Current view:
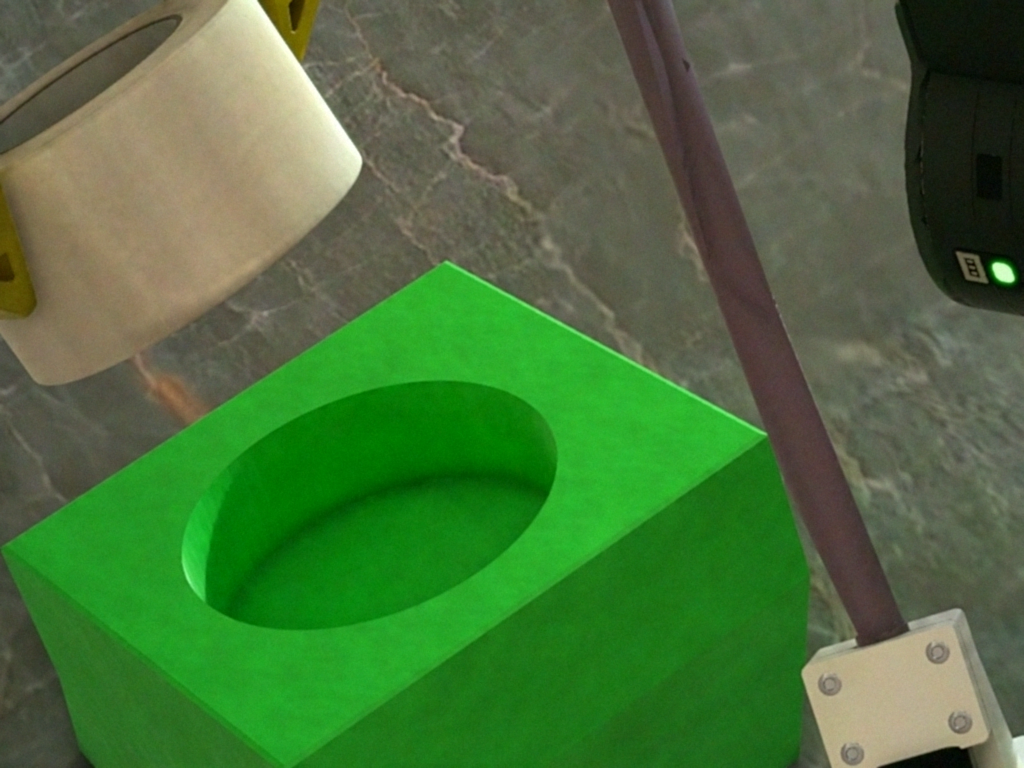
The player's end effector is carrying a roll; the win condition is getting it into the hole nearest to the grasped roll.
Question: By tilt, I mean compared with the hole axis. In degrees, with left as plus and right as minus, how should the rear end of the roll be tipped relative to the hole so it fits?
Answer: -13°
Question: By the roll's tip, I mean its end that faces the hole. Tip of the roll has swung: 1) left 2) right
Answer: 2
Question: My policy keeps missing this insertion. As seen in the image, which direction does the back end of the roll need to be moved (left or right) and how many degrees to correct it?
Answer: Right, 13 degrees
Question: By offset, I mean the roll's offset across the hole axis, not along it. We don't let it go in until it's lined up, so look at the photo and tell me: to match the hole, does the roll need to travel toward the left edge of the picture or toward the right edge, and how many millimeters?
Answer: Toward the right edge, 12.5 mm
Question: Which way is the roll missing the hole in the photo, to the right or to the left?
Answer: It's missing it to the left.
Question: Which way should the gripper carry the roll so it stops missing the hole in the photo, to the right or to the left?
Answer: It should carry it to the right.
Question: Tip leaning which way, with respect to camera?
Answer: Toward the camera.
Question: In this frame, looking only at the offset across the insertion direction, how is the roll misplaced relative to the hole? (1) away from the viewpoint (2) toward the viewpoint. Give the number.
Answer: 1
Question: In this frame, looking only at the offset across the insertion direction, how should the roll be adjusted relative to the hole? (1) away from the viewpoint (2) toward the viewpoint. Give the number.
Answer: 2
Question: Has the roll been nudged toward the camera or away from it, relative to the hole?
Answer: Away from it
